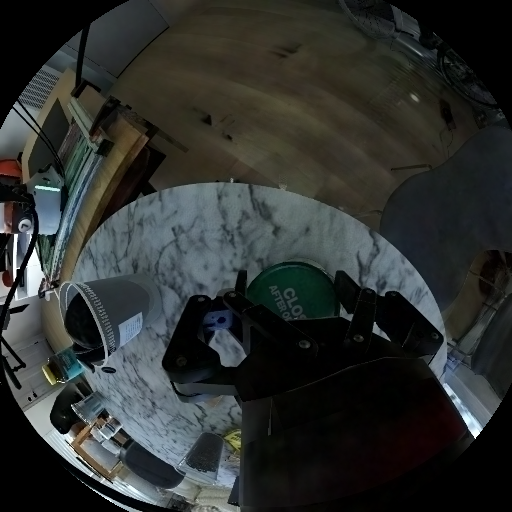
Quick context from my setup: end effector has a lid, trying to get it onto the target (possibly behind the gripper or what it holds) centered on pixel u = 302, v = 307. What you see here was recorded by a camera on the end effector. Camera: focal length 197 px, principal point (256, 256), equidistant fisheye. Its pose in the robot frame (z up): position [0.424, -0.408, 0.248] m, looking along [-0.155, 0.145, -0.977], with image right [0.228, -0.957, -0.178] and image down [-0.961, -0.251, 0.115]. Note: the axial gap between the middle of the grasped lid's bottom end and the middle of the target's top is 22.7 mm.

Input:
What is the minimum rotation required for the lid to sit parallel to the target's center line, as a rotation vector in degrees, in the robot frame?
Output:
[-8, -13, 0]
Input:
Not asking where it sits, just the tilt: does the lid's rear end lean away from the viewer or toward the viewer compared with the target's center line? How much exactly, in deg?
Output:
toward, 9°
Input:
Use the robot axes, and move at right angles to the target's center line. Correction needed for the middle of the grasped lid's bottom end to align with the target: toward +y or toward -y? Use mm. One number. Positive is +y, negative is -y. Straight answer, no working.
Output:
-11.6
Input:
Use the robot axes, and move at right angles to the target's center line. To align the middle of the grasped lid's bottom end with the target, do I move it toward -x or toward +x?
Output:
-x
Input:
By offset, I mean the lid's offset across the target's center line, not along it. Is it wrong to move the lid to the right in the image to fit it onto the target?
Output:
No
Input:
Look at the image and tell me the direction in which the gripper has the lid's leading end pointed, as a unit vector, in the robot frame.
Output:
[-0.22, 0.14, -0.97]
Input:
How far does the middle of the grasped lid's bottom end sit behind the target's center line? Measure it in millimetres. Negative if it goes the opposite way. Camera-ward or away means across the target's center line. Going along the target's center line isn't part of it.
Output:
-5.8
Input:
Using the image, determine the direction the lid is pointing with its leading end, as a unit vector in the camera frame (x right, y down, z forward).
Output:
[-0.01, 0.06, 1.00]
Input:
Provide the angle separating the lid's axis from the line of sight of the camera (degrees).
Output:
17°
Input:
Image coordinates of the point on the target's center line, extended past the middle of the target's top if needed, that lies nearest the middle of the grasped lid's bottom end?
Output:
(303, 316)
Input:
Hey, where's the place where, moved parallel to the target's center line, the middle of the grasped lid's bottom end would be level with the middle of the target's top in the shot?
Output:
(291, 302)
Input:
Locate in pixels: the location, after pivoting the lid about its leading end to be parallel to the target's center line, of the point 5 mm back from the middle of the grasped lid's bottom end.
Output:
(291, 313)
